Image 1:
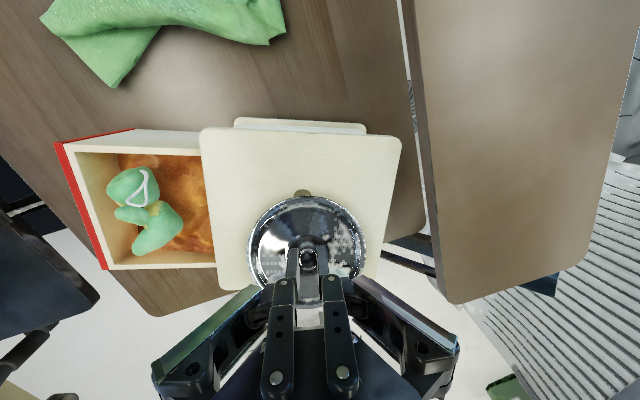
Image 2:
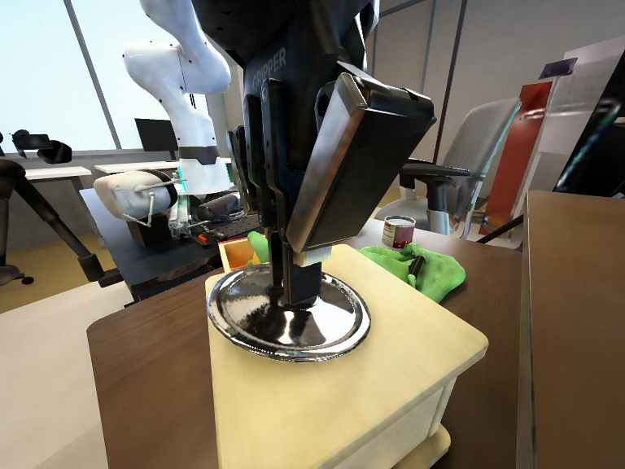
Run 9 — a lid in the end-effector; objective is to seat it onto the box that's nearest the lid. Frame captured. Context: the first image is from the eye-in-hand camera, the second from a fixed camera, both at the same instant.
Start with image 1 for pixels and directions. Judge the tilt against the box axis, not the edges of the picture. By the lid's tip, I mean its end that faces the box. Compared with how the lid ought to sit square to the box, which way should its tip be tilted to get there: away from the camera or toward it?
Toward it

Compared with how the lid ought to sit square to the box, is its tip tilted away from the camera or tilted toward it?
Away from the camera

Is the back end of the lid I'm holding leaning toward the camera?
Yes.

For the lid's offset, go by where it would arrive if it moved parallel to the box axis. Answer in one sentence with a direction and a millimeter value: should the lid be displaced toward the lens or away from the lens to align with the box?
It should be displaced 22 mm toward the lens.
